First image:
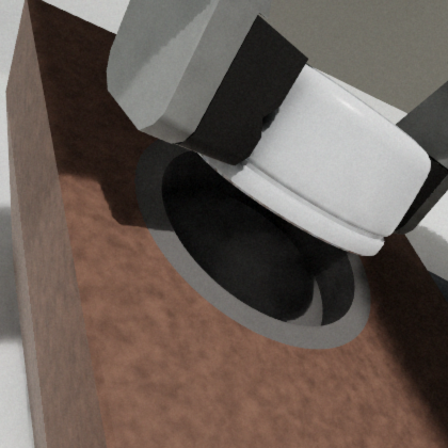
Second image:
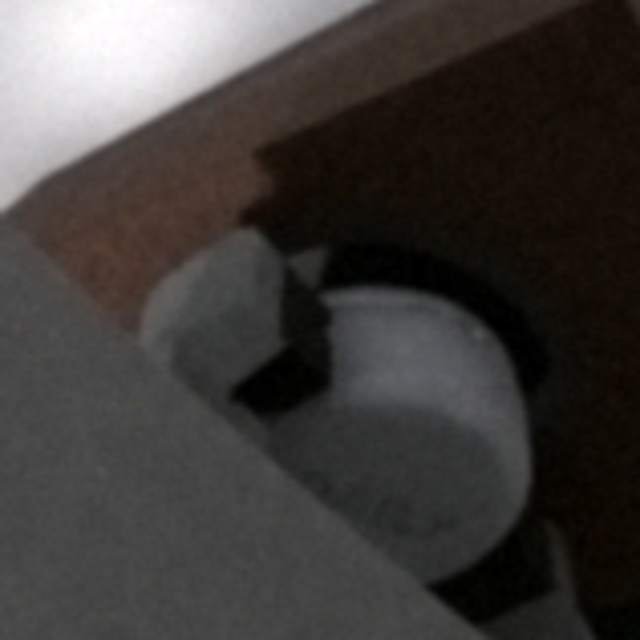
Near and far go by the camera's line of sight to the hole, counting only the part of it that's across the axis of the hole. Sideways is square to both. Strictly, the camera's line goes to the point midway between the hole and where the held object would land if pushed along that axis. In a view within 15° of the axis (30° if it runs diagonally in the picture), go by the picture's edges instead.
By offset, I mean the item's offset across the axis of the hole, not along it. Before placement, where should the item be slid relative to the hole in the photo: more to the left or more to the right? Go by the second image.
It should be slid more to the right.
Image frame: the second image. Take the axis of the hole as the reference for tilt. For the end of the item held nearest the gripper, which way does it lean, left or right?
right
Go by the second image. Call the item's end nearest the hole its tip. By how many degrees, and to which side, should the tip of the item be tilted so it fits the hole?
16° to the right
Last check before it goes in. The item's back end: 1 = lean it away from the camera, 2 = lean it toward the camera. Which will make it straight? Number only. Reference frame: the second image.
1
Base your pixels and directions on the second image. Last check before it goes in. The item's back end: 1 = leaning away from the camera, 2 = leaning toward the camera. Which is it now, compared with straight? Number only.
2
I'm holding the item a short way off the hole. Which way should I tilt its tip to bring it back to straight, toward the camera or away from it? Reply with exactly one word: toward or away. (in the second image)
toward
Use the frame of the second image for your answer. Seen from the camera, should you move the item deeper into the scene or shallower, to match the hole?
Deeper
